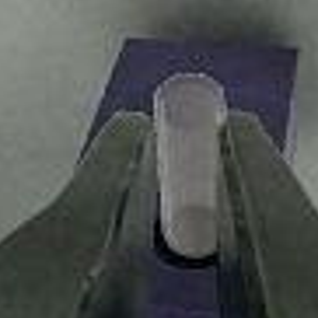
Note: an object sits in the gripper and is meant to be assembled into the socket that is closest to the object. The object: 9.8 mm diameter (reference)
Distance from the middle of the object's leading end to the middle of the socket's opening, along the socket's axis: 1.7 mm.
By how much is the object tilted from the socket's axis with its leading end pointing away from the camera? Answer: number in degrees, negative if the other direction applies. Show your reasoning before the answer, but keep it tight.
If it were straight, the object would be seen about 47° from end-on
It's seen about 28° from end-on
Its back end leans 47 - 28 = 19° toward the camera, so its leading end points away from the camera
=> 19
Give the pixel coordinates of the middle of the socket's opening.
(195, 235)
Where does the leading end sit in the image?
(194, 228)
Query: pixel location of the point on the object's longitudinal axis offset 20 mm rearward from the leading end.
(191, 160)
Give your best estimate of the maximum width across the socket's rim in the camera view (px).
93
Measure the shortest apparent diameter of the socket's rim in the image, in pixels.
65
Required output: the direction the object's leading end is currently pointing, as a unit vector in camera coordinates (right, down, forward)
[0.07, 0.62, 0.78]
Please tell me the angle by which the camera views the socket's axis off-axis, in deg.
47
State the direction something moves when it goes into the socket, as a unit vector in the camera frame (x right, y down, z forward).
[0.07, 0.84, 0.53]
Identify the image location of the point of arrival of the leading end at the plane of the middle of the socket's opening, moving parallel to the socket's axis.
(195, 236)
